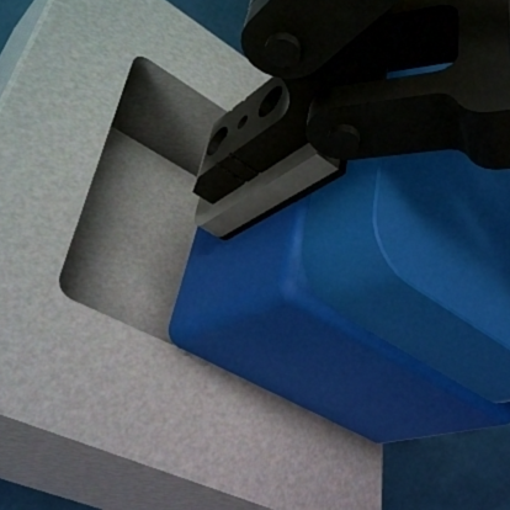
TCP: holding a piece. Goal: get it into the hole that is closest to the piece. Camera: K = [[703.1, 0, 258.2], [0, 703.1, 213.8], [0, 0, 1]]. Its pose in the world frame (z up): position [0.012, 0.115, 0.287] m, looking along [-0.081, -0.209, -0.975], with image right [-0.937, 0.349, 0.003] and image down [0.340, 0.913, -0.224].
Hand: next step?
Tilt the piece's rear end 2° toward the top of the picture and 3° away from the viewer, pivoting on its leading end. Shift the piece 19.7 mm toward the top of the picture and 13.3 mm toward the viewer. Then push it straight in.
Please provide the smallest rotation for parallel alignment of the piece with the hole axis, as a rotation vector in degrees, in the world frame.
[2, -3, 2]
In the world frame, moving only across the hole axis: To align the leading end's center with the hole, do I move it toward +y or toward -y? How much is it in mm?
16.3 mm -y
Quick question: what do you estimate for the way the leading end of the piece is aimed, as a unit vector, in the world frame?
[0.64, -0.05, -0.77]
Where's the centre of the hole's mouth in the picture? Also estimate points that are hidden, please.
(224, 226)
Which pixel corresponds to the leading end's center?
(306, 273)
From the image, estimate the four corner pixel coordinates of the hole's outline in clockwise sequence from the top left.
(136, 51), (335, 183), (318, 410), (54, 291)
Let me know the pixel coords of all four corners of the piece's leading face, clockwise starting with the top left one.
(231, 106), (404, 227), (384, 448), (163, 340)
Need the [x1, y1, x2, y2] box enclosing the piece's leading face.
[163, 106, 404, 448]
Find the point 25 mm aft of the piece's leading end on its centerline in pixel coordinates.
(381, 241)
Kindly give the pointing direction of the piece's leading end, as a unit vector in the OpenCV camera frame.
[-0.62, 0.34, 0.71]
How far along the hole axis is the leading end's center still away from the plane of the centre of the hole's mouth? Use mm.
3.5 mm
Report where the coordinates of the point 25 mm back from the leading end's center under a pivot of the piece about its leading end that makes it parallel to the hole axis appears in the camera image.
(382, 235)
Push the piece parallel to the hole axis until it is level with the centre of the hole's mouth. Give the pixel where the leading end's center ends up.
(297, 278)
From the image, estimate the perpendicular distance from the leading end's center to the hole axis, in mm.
23.8
